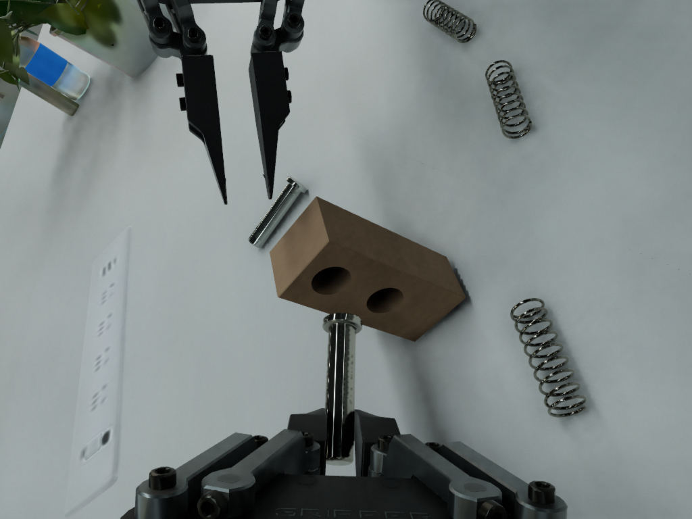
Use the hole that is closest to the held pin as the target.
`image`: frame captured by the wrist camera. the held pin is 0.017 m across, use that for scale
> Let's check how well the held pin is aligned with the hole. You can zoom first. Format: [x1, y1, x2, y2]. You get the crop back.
[270, 200, 560, 490]
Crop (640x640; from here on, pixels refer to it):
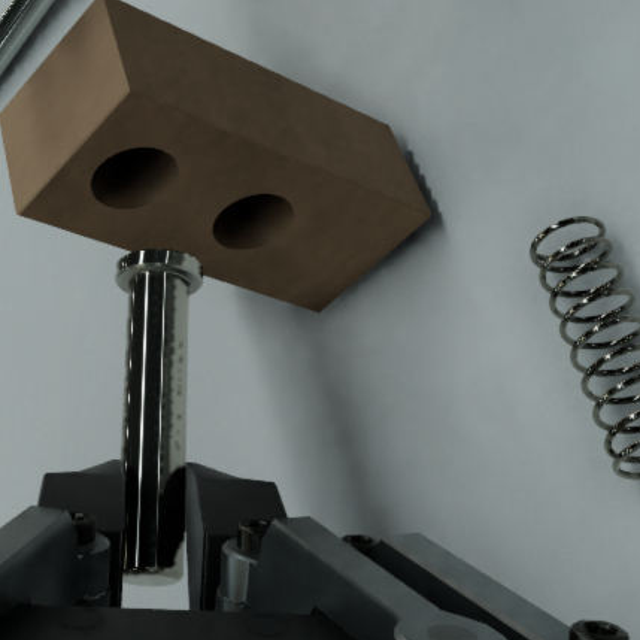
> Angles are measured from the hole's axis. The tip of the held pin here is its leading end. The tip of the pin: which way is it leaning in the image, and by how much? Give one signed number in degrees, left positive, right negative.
-15°
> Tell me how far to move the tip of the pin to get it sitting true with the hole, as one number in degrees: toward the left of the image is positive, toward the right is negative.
15°
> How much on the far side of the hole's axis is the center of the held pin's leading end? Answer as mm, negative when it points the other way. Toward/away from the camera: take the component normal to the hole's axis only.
5.2
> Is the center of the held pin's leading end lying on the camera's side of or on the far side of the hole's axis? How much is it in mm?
Far side, 5.2 mm
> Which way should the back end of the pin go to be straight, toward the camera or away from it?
Toward the camera, by 11°.
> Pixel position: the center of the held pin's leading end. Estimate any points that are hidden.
(159, 266)
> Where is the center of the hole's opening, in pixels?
(135, 179)
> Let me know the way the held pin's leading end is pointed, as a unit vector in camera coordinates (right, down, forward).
[0.03, -0.86, 0.51]
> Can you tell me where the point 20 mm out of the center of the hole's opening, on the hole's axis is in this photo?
(155, 255)
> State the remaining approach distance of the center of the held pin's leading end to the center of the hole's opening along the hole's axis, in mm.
18.7 mm
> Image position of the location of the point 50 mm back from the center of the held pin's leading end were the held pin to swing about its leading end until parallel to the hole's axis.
(222, 499)
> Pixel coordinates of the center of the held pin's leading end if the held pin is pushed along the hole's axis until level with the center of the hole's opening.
(139, 195)
